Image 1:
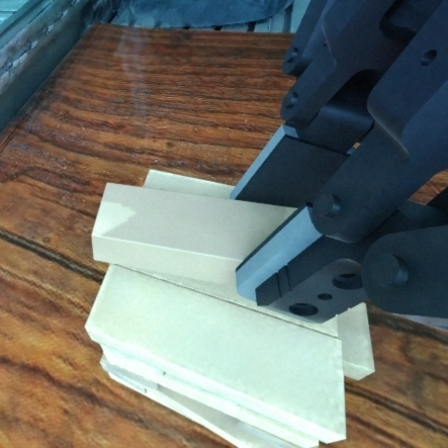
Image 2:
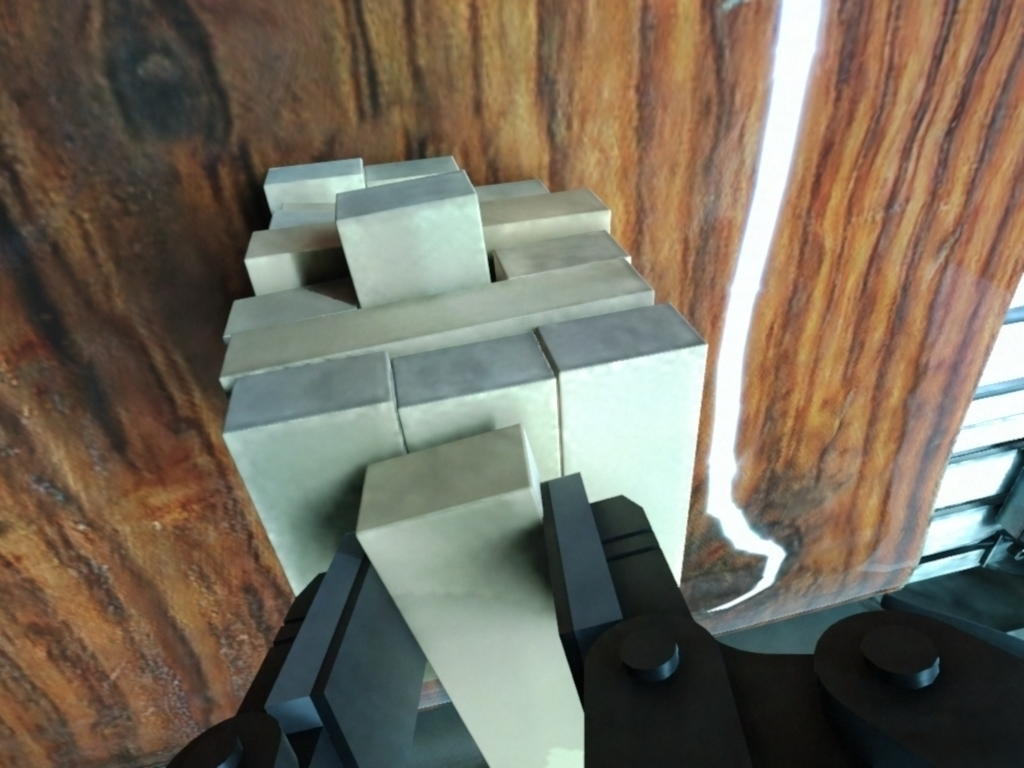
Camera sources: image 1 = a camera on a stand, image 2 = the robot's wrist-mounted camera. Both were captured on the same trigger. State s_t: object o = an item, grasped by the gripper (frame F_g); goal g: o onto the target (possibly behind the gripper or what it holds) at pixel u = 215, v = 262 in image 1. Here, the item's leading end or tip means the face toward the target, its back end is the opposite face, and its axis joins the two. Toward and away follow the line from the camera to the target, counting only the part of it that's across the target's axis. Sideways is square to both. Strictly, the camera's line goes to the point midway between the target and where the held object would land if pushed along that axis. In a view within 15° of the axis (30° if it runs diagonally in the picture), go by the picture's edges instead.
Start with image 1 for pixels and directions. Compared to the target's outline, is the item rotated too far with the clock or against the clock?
against
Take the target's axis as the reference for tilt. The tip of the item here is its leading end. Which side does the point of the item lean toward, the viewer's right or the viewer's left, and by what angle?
The viewer's left, 4°
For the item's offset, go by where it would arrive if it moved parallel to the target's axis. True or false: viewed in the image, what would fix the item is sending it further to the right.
True
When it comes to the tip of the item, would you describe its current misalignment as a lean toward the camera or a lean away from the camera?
Toward
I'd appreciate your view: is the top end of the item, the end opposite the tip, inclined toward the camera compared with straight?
No
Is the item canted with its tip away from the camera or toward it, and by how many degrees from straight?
Tip toward the camera, 7°
